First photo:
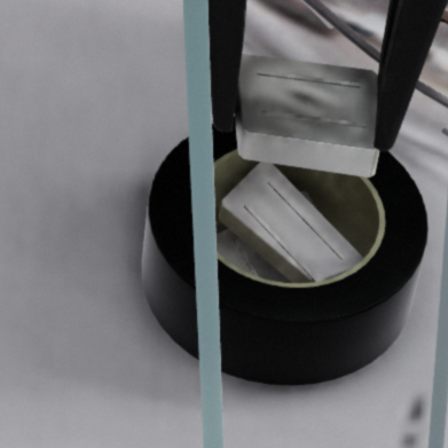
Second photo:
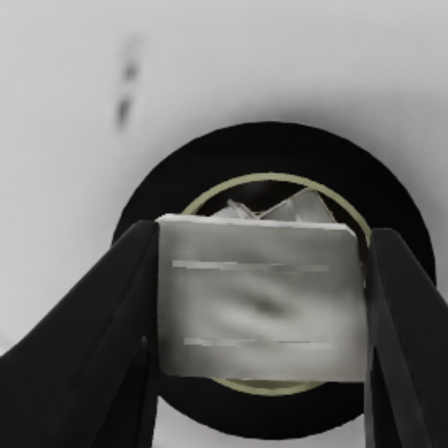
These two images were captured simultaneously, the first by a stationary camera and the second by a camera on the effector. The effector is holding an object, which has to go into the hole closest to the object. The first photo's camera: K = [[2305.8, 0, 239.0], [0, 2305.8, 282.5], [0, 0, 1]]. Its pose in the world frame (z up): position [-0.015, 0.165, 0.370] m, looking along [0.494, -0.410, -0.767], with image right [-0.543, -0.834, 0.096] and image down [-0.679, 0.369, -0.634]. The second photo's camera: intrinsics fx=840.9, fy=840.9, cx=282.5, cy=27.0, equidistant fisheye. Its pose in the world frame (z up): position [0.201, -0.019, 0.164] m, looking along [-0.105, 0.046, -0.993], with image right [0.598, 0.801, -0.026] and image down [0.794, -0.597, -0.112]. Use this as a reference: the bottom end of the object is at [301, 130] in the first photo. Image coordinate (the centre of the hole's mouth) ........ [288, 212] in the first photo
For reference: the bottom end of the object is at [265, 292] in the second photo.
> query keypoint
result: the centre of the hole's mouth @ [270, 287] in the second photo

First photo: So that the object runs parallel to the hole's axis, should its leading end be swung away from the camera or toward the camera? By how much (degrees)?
Toward, 2 deg
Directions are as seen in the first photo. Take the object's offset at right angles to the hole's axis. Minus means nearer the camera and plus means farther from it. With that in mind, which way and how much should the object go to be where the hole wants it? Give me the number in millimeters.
+5 mm
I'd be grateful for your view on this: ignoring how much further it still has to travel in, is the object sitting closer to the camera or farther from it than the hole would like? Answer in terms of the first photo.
closer
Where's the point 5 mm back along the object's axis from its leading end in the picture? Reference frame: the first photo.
[304, 112]
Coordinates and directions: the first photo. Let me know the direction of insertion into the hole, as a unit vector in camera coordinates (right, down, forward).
[-0.10, 0.63, 0.77]
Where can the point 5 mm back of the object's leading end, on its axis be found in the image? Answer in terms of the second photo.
[264, 298]
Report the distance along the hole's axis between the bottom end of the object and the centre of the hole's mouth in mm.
30 mm
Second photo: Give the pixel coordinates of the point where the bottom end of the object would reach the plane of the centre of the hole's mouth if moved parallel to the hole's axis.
[273, 257]
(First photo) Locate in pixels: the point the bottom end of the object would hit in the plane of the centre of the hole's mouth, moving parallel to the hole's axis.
[284, 231]
